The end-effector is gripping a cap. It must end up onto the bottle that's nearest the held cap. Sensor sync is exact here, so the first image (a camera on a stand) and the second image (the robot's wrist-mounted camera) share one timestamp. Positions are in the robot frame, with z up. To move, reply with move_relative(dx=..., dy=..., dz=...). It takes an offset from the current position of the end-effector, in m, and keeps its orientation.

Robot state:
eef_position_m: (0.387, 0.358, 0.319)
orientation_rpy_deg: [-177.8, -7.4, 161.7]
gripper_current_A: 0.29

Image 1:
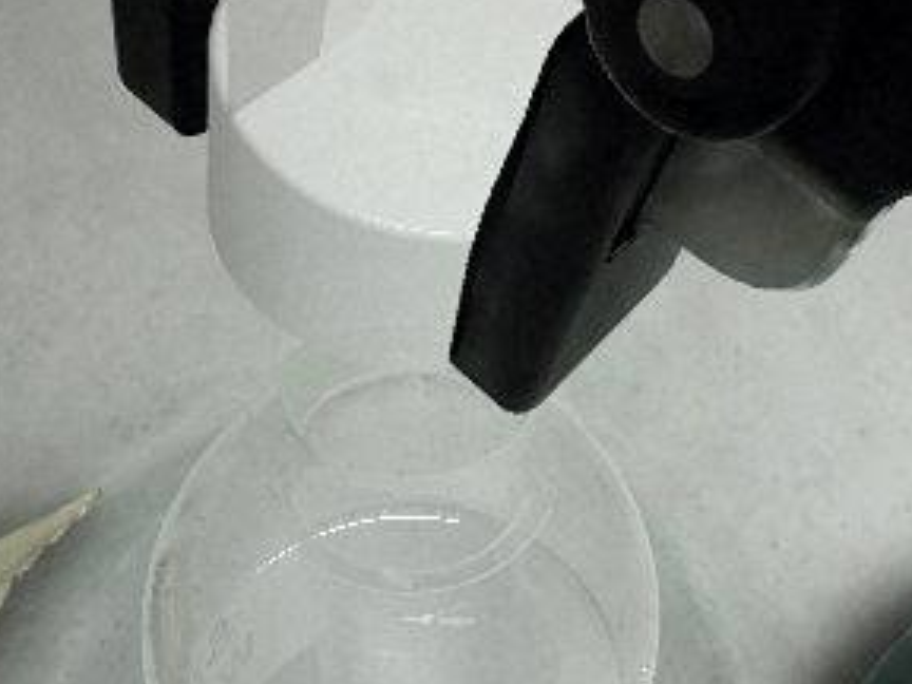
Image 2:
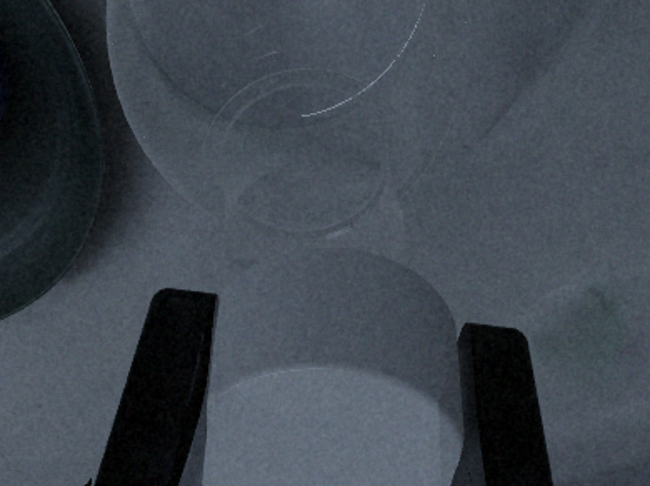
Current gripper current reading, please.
0.29 A
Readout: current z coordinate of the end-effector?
0.319
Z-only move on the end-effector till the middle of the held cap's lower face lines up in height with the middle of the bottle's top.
move_relative(dx=0.000, dy=0.000, dz=-0.042)
